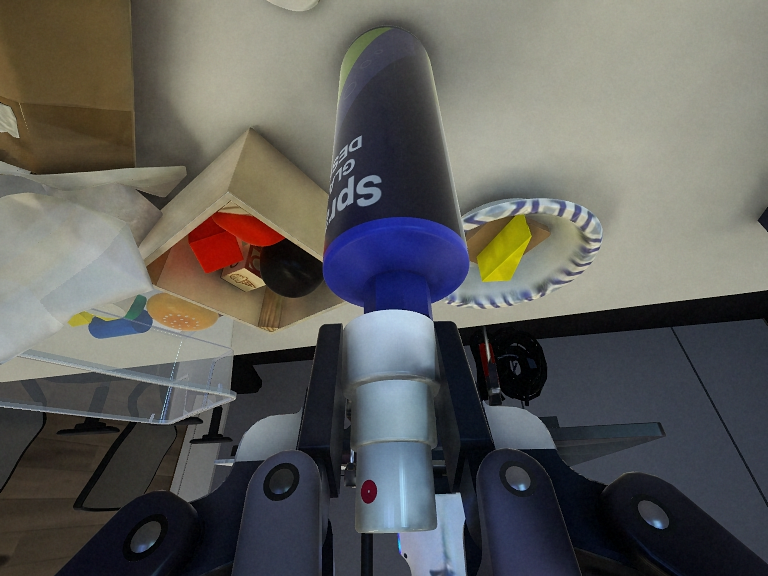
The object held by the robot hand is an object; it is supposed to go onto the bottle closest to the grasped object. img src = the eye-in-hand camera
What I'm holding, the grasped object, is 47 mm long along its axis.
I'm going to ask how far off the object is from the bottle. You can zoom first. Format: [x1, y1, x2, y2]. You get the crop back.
[170, 166, 580, 576]
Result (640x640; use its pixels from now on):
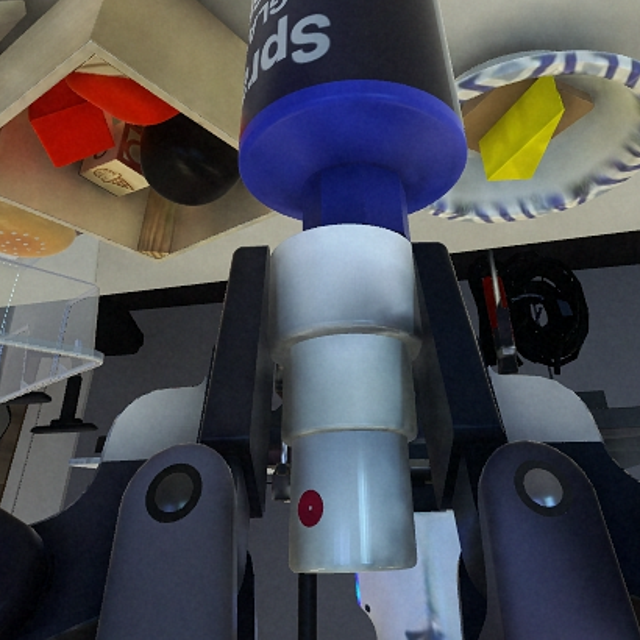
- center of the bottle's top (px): [357, 249]
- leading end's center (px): [343, 260]
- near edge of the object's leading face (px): [340, 222]
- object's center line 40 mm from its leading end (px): [355, 509]
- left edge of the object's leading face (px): [270, 263]
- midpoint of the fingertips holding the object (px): [342, 283]
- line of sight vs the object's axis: 63 degrees
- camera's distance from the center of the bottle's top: 10.5 cm
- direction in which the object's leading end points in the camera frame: [-0.03, -0.82, 0.57]
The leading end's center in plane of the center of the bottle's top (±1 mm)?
no
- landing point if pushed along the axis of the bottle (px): [342, 236]
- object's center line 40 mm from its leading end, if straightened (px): [351, 510]
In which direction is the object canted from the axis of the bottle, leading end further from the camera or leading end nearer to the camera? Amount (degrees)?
further, 2 degrees
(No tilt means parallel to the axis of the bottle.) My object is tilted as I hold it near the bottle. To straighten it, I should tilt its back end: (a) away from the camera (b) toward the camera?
a
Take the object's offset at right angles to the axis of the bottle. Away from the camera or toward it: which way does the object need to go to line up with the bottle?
away
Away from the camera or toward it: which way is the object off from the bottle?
toward
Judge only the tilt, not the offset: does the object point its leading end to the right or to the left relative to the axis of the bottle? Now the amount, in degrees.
left, 1 degree
